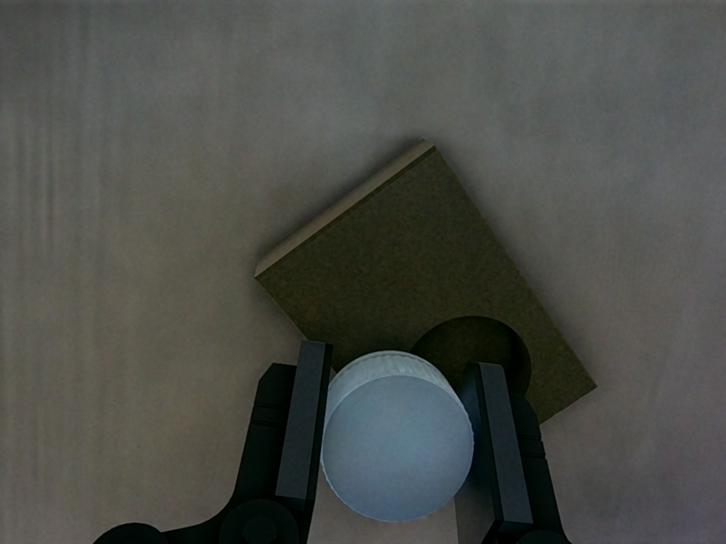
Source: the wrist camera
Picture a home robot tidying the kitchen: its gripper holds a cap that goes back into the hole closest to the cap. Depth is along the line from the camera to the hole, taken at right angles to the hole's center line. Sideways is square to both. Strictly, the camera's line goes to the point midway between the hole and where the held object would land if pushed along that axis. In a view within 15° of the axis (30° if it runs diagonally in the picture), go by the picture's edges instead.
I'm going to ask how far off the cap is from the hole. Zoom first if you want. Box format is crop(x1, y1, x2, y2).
crop(200, 104, 640, 544)
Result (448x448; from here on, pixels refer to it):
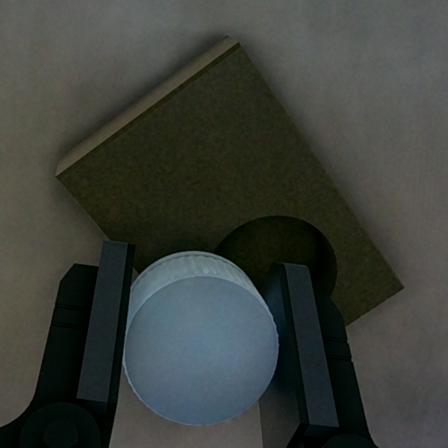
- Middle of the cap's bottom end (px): [192, 320]
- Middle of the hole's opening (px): [271, 277]
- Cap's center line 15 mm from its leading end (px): [199, 346]
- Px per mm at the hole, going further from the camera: 3.6
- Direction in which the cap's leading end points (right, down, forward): [-0.06, -0.10, 0.99]
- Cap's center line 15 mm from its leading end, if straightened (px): [201, 361]
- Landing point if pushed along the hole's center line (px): [183, 283]
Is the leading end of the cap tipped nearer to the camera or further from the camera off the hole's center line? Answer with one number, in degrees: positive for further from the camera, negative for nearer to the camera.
12
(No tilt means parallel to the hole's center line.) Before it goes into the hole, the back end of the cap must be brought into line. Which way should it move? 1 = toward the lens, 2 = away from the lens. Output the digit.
2
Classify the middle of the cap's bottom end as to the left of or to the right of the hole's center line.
Left
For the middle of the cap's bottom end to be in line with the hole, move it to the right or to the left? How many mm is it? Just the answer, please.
Right, 20.5 mm
